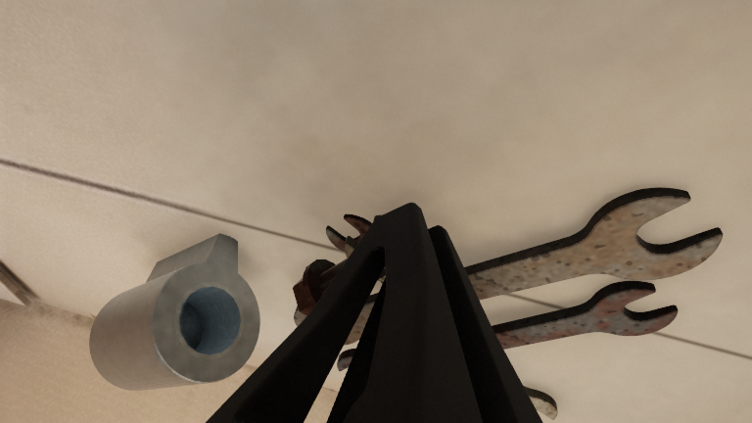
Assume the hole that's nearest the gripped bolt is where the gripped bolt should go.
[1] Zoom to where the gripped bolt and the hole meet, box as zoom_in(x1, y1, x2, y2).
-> zoom_in(140, 190, 370, 420)
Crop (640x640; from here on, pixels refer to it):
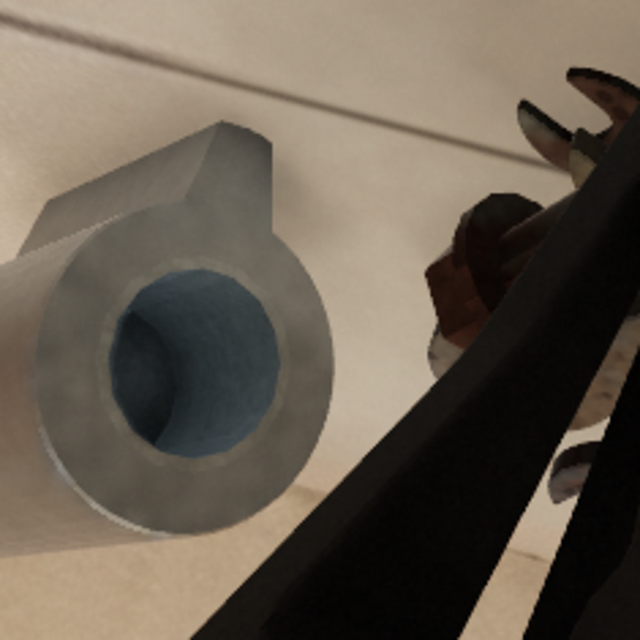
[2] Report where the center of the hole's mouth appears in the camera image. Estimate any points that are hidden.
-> [198, 361]
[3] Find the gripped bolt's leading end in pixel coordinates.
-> [476, 303]
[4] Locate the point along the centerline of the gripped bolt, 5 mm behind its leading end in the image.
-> [506, 285]
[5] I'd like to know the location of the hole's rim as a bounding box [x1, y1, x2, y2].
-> [108, 268, 280, 459]
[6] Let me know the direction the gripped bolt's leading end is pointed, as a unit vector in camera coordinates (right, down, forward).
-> [-0.73, 0.48, 0.48]
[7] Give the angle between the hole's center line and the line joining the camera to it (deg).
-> 31°
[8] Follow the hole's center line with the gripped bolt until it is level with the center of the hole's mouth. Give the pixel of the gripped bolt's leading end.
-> [283, 351]
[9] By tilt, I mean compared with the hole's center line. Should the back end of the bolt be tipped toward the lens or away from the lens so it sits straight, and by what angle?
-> Toward the lens, 5°
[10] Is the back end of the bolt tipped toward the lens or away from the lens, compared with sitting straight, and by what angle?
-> Away from the lens, 5°
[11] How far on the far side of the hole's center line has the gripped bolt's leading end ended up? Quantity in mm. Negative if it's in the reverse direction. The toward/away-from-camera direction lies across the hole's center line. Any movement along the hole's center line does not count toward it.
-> 11.9
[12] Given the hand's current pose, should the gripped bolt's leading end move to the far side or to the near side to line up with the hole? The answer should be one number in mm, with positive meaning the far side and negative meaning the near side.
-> -11.9
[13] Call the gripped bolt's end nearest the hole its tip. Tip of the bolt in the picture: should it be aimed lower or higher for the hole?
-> higher
